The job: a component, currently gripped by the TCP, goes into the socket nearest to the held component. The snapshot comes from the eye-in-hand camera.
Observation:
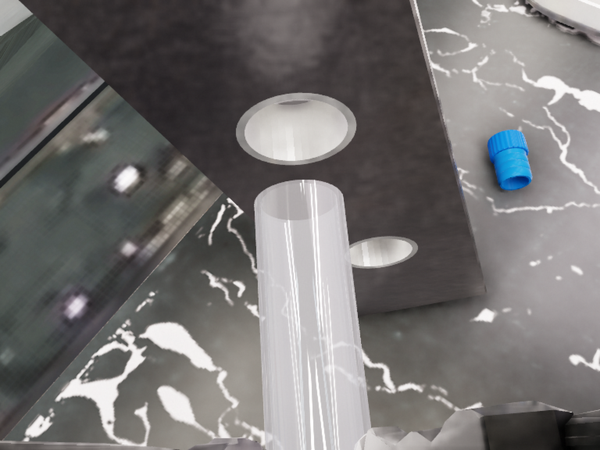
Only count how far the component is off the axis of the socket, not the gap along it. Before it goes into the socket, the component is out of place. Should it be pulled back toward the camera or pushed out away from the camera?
Pushed out

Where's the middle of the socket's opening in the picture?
[296, 132]

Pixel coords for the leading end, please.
[298, 202]

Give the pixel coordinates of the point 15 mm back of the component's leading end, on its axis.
[307, 307]

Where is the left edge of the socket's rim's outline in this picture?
[245, 136]

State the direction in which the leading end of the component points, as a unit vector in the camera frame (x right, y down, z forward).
[-0.07, -0.89, 0.45]

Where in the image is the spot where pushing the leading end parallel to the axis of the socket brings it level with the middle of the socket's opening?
[291, 112]

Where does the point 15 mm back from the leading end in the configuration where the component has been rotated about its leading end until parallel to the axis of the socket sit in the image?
[307, 307]
